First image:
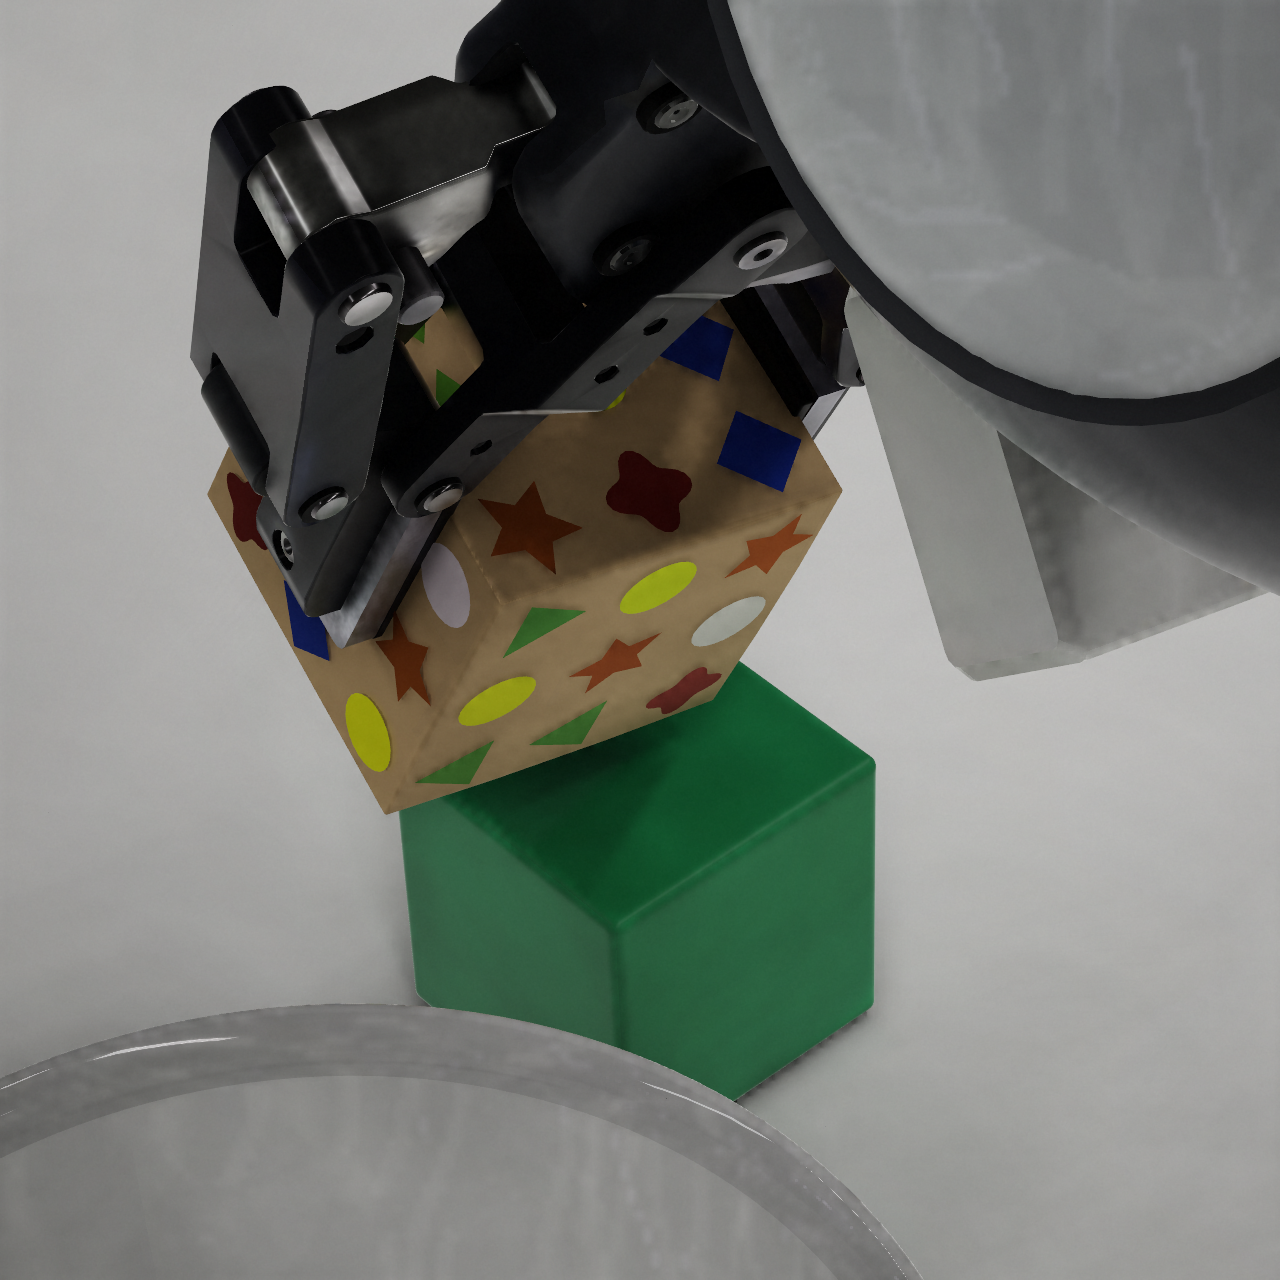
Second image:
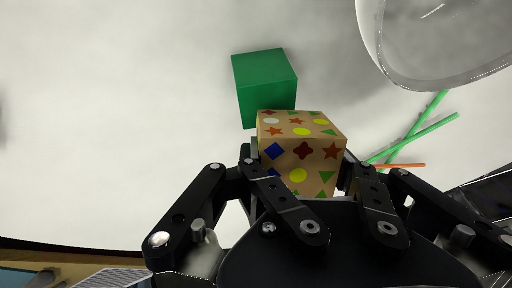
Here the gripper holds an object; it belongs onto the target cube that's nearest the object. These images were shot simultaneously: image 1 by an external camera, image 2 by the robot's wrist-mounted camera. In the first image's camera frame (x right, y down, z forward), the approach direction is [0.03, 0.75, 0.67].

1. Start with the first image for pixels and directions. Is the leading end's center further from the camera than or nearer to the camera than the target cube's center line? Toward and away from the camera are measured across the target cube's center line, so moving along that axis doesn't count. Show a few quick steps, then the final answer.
The first image: leading end at x=458, y=606, target cube at x=632, y=752
The second image: leading end at x=286, y=138, target cube at x=268, y=106
Let g be the gap along the axis, d the offset away from the first image's camera, and s the offset to the right in the first image
s ≈ -22.8 mm
In the first image it looks 21.1 mm out along the axis: 0.73 g + 0.68 d + 0.02 s = 21.1
In the second image it looks 7.0 mm across the axis (right is positive): -0.76 d - 0.65 s = 7.0
Solving: g = 19.9 mm, d = 10.3 mm
Answer: Further
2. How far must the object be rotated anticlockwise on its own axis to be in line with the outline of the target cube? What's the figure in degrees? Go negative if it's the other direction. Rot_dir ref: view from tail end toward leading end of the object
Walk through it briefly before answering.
Across its leading end, its midline runs from x=370, y=454 to x=549, y=764
Matched to the target cube, that would run from x=347, y=463 to x=572, y=754
So it's rolled about 9° clockwise
Answer: 9
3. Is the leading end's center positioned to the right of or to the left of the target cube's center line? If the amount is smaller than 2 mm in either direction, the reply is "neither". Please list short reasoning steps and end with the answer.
Leading end at x=458, y=606, target cube at x=632, y=752
Gap along the axis ≈ 19.7 mm
Pushed straight on, it lands at x=467, y=711
Its miss has a component of 162.9 px to the left
Scale that way ≈ 7.14 px/mm
Offset = 162.9 / 7.14 = 22.8 mm
Answer: Left
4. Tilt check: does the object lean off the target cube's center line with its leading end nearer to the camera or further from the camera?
Further
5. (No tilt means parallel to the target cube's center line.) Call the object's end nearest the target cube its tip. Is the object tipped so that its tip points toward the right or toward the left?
Its tip points toward the left.
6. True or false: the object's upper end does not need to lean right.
true
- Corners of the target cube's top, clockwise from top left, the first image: x=385, y=747, x=649, y=588, x=882, y=757, x=614, y=930
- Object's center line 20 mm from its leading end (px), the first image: x=500, y=527
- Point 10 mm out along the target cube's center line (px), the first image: x=630, y=699
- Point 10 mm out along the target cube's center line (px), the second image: x=270, y=114
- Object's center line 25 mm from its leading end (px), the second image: x=291, y=152
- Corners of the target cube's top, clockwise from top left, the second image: x=235, y=87, x=298, y=77, x=294, y=122, x=243, y=130
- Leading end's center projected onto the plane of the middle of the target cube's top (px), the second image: x=280, y=122
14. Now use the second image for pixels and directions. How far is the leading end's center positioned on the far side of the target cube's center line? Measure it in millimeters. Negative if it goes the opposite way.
24.3
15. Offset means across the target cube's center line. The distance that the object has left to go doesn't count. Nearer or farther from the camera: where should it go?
nearer
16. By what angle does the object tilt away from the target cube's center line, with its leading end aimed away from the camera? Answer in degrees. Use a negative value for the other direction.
25
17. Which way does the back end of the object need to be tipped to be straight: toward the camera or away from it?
The back end needs to be tipped away from the camera.
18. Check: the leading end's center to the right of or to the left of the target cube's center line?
Right
